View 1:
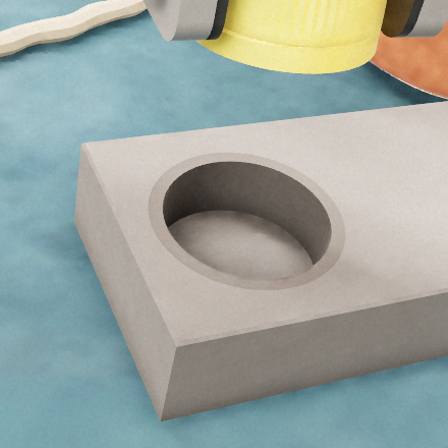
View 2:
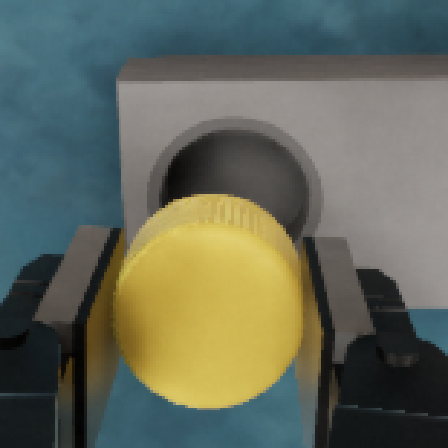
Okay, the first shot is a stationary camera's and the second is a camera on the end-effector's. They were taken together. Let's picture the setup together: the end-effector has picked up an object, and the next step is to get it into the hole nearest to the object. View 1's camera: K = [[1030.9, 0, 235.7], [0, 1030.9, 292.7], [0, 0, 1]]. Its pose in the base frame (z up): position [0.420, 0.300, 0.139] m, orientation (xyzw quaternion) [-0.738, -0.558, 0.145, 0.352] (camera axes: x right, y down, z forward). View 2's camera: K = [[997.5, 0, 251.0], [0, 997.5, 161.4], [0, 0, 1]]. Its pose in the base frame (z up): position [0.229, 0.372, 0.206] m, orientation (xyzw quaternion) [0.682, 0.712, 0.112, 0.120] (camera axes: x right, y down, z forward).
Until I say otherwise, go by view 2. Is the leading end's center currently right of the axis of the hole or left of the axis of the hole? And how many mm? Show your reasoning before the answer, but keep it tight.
Leading end at [212, 280], hole at [234, 201]
Gap along the axis ≈ 37.8 mm
Pushed straight in, it lands at [222, 198]
Its miss has a component of 12.2 px left
Scale that way ≈ 5.0 px/mm
Offset = 12.2 / 5.0 = 2.4 mm
Answer: 2.4 mm left

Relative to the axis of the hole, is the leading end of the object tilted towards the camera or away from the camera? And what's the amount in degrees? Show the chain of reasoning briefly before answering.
Leading end at [212, 280]
20 mm back along its center line: [208, 318]
If it were straight, that would be at [204, 340]
The difference has a component of 21.4 px towards the camera
At about 6.15 px/mm, that's 21.4 / 6.15 = 3.5 mm
Its rear end leans asin(3.5 / 20) = 10° that way, so its leading end points away from the camera
Answer: 10° away
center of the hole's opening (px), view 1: [248, 217]
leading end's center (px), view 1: [279, 30]
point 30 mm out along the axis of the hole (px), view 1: [284, 74]
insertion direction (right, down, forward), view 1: [-0.18, 0.68, 0.71]
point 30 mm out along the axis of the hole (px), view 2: [228, 263]
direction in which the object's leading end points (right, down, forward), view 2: [-0.01, -0.15, 0.99]
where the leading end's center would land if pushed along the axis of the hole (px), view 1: [234, 216]

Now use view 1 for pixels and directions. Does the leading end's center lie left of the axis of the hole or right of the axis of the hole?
left

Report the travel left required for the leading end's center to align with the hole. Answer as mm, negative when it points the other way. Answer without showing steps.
-2.3
